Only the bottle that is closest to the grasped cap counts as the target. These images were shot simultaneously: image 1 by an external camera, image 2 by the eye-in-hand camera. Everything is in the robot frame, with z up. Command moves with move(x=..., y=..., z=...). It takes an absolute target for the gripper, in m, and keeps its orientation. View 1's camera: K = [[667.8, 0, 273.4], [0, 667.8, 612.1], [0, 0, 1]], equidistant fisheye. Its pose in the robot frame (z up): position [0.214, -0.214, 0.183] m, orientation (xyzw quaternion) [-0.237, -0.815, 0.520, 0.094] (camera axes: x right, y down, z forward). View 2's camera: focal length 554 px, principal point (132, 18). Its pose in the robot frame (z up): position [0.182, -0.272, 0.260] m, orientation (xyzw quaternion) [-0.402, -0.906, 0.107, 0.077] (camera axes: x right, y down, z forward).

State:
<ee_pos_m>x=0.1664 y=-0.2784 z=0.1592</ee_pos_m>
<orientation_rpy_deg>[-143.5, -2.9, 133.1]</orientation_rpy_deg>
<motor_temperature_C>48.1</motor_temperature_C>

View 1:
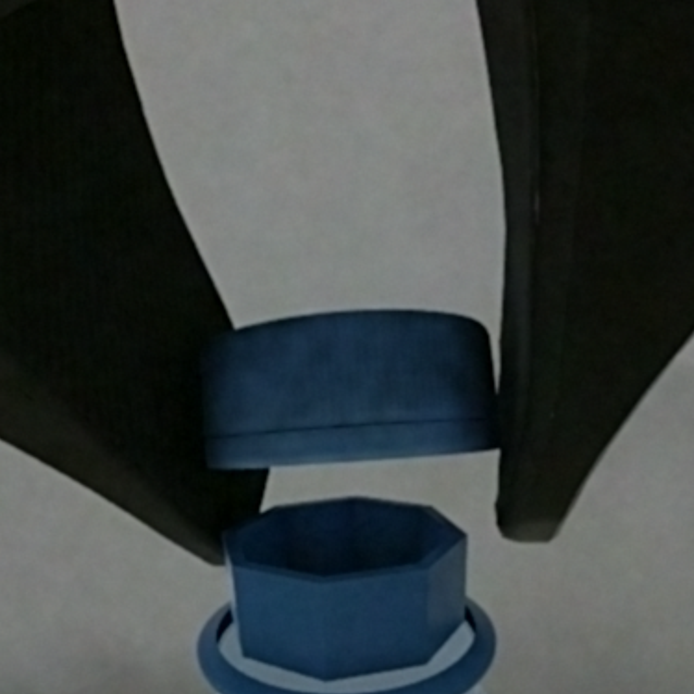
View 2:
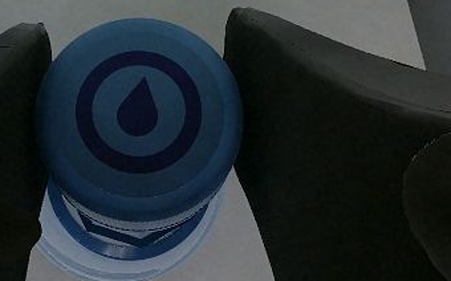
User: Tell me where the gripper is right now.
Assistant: x=0.1664 y=-0.2784 z=0.1592
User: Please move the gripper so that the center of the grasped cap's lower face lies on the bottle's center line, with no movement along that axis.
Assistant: move(x=0.1712, y=-0.2746, z=0.1592)
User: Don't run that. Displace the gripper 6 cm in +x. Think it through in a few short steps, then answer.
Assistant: Now at x=0.1664 y=-0.2784 z=0.1592
Move by x=0.0600 y=0.0000 z=0.0000
x: 0.1664 + 0.0600 = 0.2264
y: -0.2784 + 0.0000 = -0.2784
z: 0.1592 + 0.0000 = 0.1592
Answer: move(x=0.2264, y=-0.2784, z=0.1592)
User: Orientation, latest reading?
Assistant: [-143.5, -2.9, 133.1]
